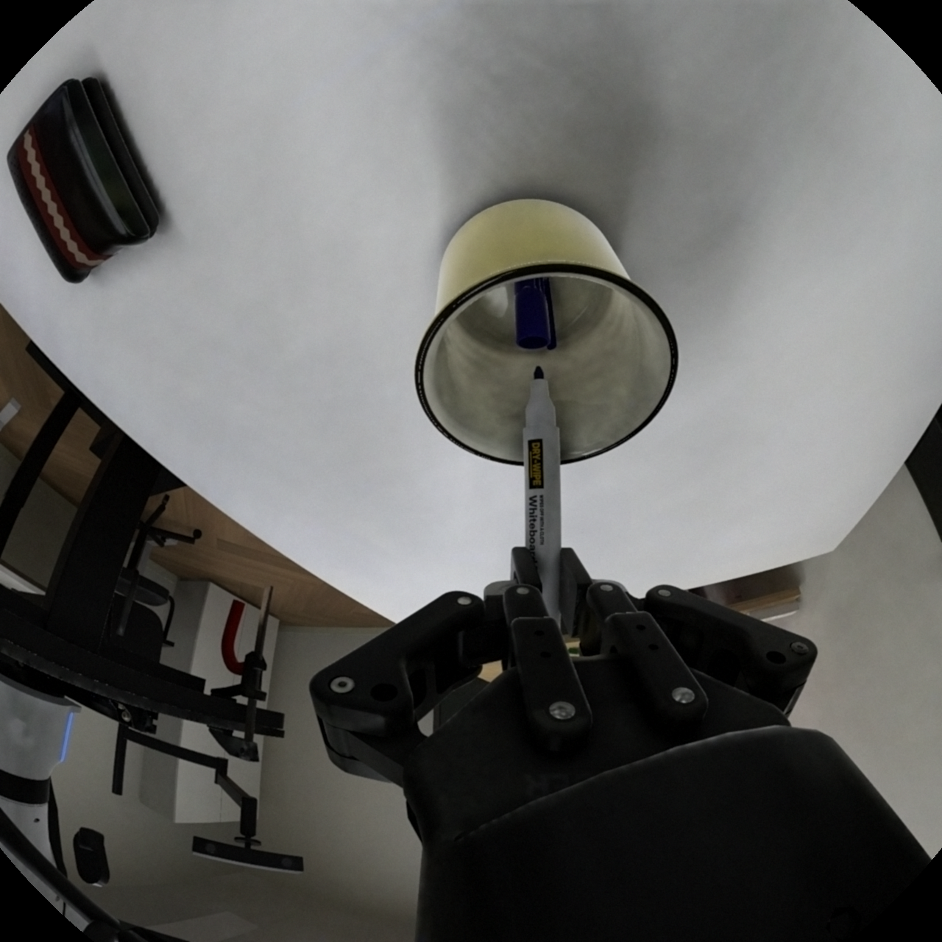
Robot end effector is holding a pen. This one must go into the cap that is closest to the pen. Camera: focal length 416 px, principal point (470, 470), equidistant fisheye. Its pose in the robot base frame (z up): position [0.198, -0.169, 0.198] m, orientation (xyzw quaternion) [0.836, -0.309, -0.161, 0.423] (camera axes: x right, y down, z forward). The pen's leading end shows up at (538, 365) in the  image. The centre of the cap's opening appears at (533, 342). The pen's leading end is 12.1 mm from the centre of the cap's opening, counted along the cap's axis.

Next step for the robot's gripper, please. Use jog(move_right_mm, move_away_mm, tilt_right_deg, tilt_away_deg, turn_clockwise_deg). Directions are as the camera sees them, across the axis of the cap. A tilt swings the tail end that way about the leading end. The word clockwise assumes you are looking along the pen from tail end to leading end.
jog(-1.6, 1.7, 0, 1, 0)
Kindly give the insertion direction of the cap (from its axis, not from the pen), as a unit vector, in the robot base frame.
[0.31, 0.38, -0.87]
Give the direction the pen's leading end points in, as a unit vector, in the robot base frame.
[0.31, 0.37, -0.88]
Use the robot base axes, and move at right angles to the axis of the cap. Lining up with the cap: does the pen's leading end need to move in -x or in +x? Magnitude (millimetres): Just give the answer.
-x, 2.1 mm
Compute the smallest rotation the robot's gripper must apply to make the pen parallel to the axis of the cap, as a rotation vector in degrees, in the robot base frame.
[1, 0, 0]
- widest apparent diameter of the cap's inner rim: 29 px
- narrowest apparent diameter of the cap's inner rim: 12 px
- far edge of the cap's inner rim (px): (533, 348)
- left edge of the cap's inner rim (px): (518, 343)
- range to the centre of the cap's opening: 19.0 cm
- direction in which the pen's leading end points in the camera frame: [0.00, -0.99, 0.13]
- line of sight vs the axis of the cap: 65°
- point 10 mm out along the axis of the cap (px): (534, 363)
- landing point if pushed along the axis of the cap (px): (536, 340)
